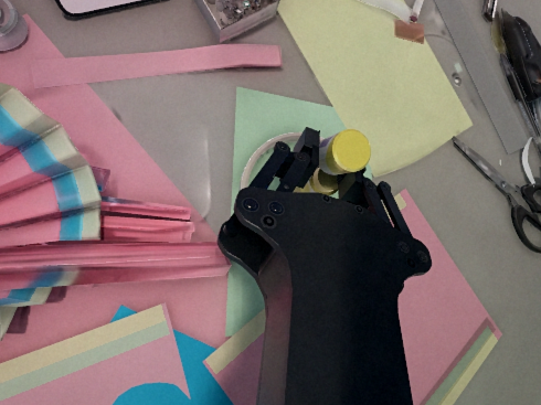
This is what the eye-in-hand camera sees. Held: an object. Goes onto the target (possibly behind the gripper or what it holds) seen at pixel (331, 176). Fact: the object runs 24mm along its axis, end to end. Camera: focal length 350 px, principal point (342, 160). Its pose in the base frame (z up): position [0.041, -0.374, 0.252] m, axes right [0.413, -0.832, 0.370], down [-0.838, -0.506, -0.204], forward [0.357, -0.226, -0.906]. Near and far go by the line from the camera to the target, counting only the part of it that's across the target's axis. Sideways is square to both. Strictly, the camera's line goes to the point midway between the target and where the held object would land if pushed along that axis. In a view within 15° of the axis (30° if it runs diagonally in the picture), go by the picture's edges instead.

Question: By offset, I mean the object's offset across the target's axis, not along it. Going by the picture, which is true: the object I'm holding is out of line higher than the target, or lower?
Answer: higher
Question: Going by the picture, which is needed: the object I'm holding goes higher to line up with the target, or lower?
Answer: lower
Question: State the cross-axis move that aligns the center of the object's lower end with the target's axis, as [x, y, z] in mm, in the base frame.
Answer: [-5.4, -7.8, 0.0]
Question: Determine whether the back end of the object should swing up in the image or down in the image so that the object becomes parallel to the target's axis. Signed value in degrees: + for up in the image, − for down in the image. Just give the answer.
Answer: 6
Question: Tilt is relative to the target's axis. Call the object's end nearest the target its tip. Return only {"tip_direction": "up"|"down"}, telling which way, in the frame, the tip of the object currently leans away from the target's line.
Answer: {"tip_direction": "up"}
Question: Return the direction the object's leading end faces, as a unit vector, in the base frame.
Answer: [0.06, 0.09, -0.99]
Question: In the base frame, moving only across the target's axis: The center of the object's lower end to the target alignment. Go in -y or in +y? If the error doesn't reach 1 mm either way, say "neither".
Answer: -y
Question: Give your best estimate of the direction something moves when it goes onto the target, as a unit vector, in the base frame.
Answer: [0.00, 0.00, -1.00]
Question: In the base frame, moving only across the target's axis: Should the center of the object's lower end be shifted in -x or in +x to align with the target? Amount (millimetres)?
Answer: -x, 5 mm
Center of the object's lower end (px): (333, 155)
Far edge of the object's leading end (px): (348, 147)
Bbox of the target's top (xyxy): [317, 162, 344, 190]
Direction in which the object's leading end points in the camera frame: [-0.42, 0.11, 0.90]
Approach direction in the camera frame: [-0.37, 0.20, 0.91]
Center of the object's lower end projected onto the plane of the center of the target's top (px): (323, 161)
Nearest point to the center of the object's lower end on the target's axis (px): (341, 171)
